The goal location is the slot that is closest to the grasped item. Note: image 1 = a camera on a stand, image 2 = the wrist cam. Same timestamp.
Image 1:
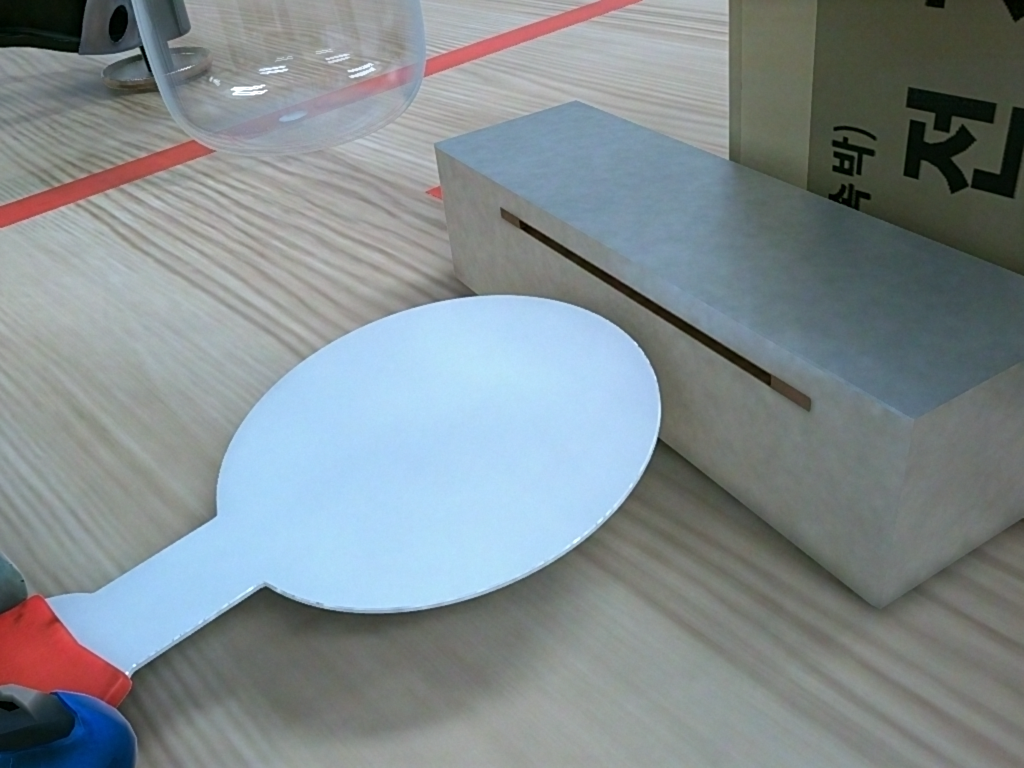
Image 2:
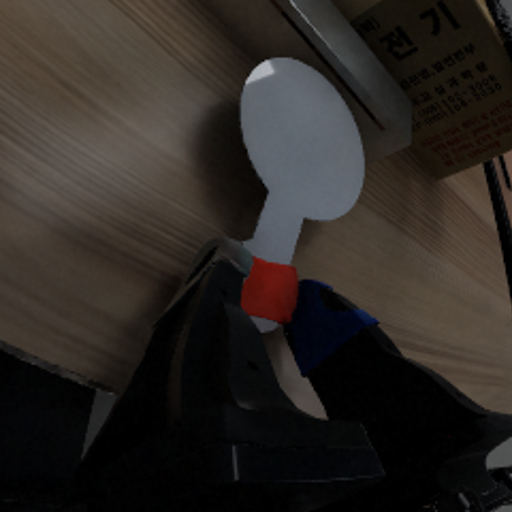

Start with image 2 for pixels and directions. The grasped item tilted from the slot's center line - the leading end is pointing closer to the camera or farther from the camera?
Closer
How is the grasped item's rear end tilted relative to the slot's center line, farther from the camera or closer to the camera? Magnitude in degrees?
Farther, 9°
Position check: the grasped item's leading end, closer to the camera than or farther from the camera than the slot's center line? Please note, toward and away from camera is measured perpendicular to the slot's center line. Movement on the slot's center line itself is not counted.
Farther
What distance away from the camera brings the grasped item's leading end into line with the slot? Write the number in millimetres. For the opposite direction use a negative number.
-3.4
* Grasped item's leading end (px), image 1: (602, 319)
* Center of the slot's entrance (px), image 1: (624, 289)
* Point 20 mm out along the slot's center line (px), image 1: (527, 327)
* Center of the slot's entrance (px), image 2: (331, 68)
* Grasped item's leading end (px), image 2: (327, 81)
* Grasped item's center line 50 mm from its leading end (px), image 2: (300, 161)
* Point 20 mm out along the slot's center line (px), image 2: (323, 90)
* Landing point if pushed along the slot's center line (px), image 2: (329, 74)
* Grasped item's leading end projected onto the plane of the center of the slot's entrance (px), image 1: (632, 306)
